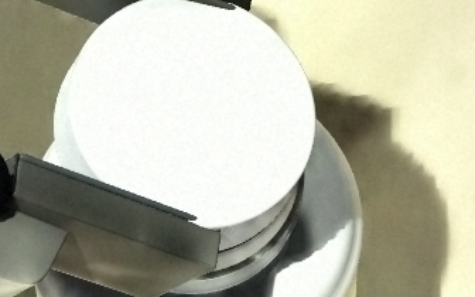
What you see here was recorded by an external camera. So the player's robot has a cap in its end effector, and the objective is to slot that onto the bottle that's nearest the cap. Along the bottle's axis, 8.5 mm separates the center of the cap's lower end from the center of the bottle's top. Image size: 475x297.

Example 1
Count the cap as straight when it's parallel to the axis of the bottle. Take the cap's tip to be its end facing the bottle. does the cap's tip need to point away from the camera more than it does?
no
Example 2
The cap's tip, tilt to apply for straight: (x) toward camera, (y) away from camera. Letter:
x
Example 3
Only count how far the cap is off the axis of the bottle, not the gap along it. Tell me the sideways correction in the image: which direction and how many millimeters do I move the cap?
Right, 1.8 mm
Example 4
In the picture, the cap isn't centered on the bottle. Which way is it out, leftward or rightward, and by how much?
Leftward, 1.8 mm
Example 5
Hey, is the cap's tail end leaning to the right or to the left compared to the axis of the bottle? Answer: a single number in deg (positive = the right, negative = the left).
14
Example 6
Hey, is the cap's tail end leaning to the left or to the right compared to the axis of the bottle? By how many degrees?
Right, 14 degrees
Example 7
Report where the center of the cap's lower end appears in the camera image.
[178, 135]
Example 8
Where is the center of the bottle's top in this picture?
[190, 157]
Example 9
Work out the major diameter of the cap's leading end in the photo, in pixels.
254 px
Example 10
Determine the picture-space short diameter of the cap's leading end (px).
228 px
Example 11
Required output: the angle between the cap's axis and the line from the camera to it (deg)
25 degrees
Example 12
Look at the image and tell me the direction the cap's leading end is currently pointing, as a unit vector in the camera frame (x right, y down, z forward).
[-0.20, 0.36, 0.91]
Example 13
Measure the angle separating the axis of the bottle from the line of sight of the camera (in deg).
24 degrees
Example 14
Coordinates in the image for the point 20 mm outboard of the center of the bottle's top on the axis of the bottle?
[188, 105]
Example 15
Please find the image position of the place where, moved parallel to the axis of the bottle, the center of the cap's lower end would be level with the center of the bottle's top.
[179, 157]
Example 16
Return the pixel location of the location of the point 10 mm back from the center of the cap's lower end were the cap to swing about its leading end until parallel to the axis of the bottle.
[176, 109]
